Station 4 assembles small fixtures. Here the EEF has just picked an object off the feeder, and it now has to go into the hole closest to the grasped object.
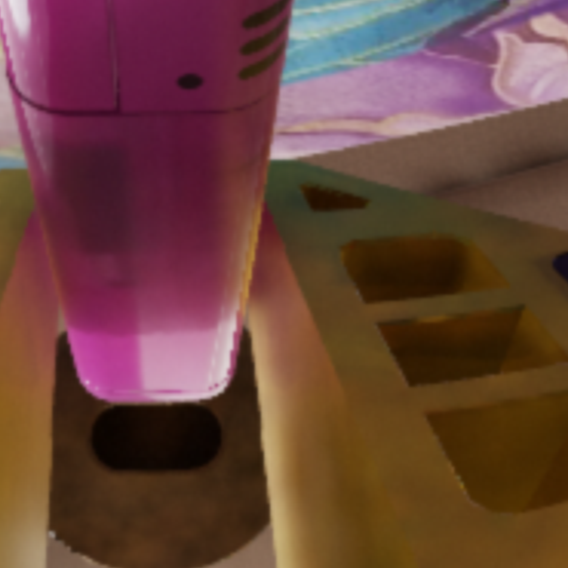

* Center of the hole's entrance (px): x=156, y=438
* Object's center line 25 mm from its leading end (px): x=152, y=289
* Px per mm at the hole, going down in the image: 6.5
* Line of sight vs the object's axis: 19.4°
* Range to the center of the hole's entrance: 14.8 cm

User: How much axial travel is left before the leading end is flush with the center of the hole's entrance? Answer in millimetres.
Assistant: Unclear when looking along the axis: about 18 to 34 mm. A look from the side would settle it.
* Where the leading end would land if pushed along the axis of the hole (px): x=156, y=374

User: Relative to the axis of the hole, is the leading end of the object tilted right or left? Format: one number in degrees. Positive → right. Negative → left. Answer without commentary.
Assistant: +0.6

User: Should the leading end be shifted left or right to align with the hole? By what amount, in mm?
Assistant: 0.0 mm

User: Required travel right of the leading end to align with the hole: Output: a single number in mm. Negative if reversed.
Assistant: 0.0

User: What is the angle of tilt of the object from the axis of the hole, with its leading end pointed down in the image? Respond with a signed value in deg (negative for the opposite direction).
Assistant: +16.0

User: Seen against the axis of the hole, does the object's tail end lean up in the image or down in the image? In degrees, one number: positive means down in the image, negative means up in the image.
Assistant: -16.0

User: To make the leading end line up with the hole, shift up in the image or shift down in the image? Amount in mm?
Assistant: 9.9 mm down

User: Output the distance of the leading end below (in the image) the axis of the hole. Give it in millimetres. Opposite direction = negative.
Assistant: -9.9
